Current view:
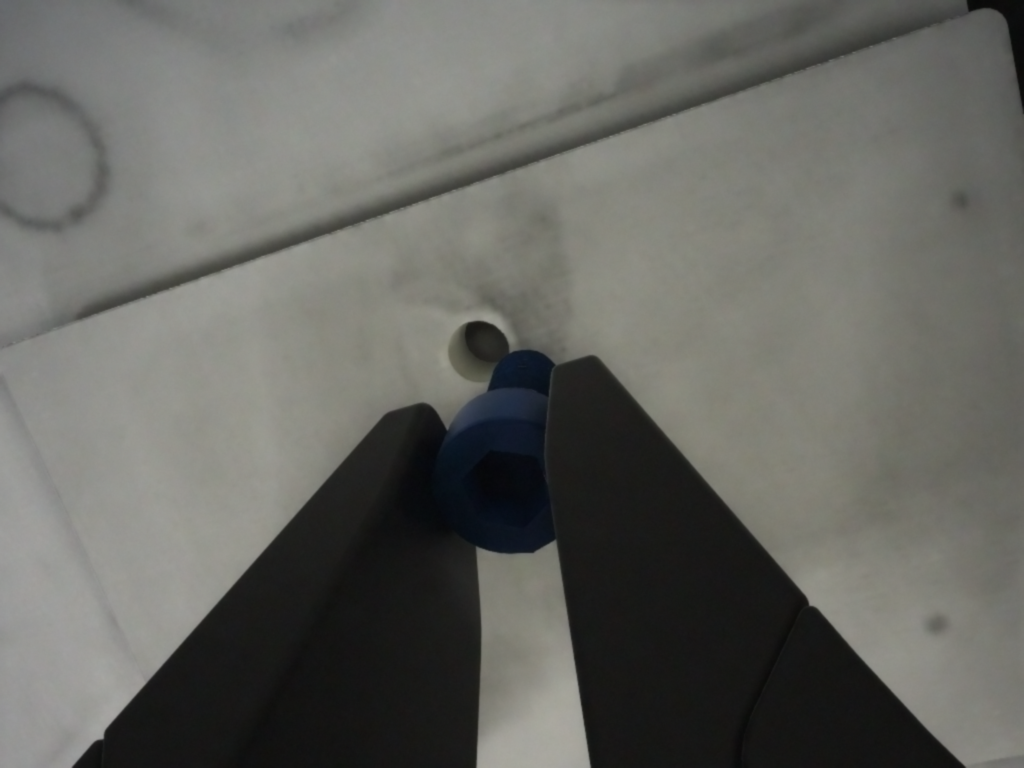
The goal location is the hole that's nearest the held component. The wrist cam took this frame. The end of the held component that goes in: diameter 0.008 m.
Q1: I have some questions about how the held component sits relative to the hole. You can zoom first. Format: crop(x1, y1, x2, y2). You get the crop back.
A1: crop(310, 200, 660, 550)
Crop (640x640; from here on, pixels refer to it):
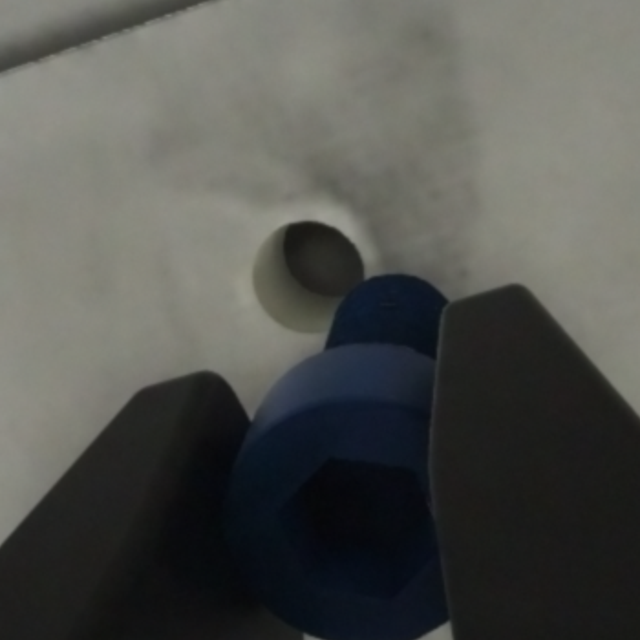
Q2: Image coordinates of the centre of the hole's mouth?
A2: [308, 277]
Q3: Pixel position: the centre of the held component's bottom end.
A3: [395, 331]
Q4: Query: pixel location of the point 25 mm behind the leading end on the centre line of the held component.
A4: [364, 501]
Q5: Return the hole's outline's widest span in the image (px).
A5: 112 px
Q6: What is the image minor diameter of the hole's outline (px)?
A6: 108 px
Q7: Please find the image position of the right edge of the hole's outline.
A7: [364, 278]
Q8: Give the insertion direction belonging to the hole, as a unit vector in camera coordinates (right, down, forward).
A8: [0.11, -0.23, 0.97]
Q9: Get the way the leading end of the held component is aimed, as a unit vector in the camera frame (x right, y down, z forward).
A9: [0.08, -0.32, 0.94]
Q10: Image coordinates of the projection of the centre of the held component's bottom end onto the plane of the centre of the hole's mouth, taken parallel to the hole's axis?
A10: [419, 274]
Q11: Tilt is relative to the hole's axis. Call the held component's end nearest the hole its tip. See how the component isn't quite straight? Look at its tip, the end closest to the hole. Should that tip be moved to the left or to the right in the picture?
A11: Right
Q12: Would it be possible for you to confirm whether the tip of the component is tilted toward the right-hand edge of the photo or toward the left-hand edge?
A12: It is tilted toward the left-hand edge.
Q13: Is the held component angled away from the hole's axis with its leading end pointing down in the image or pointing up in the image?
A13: up
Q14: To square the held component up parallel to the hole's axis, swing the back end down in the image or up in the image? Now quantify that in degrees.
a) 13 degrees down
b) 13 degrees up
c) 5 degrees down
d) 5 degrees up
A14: d
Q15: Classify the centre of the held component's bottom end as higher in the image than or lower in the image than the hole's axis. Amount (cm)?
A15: higher, 0.05 cm
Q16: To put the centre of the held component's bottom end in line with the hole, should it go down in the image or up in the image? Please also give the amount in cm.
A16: down, 0.05 cm
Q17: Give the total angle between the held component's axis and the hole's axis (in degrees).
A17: 6 degrees
